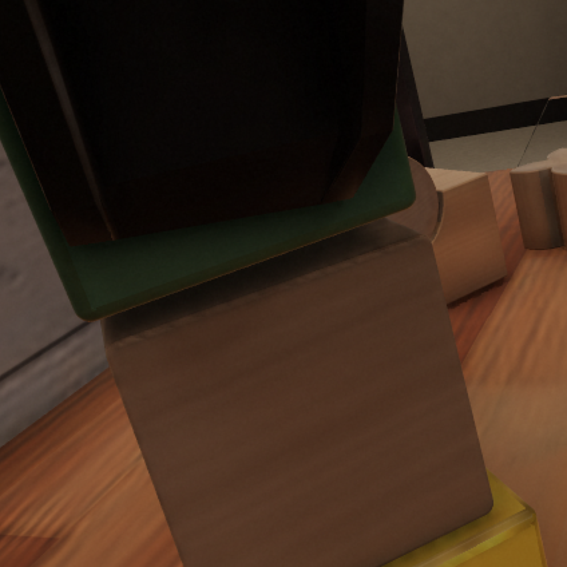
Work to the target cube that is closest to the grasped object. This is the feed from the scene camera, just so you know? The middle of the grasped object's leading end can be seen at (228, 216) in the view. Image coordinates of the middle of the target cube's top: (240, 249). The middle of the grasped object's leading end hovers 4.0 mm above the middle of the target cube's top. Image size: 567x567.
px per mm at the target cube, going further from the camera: 2.5

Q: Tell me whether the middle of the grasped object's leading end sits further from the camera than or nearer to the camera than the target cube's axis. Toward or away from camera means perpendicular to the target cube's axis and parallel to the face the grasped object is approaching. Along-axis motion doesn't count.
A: nearer

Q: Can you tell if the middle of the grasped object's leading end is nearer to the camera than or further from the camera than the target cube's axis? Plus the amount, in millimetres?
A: nearer, 2.0 mm
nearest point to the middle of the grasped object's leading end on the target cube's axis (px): (229, 211)
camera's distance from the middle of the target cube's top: 8.2 cm

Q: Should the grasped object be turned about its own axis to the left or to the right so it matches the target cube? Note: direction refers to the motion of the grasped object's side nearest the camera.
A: right

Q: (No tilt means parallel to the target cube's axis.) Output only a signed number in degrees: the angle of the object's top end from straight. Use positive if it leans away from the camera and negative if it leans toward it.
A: -7

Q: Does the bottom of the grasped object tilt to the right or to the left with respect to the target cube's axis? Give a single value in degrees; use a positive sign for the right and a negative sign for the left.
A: 1
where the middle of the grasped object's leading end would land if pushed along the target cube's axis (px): (240, 255)

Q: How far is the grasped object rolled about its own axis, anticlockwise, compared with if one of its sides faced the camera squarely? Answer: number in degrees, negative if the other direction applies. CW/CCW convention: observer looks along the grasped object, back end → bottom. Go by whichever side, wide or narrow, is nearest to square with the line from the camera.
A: 5
